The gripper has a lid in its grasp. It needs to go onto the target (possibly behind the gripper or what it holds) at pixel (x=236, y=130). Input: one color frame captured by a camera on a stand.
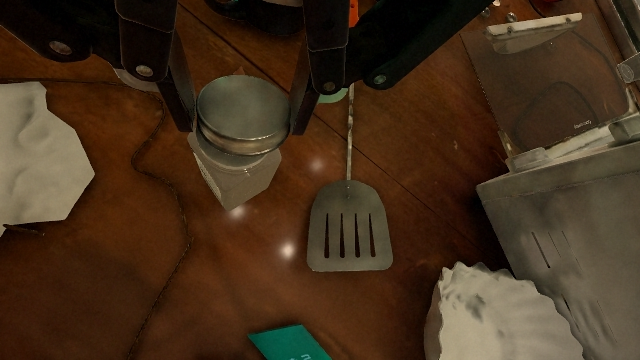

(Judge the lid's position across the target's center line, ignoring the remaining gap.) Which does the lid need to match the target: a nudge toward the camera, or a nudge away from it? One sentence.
It needs a nudge toward the camera.
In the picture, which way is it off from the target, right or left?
right
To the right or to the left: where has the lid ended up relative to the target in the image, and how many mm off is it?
To the right, 4.5 mm
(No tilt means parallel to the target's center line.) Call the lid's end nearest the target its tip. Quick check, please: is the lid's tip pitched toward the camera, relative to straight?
Yes
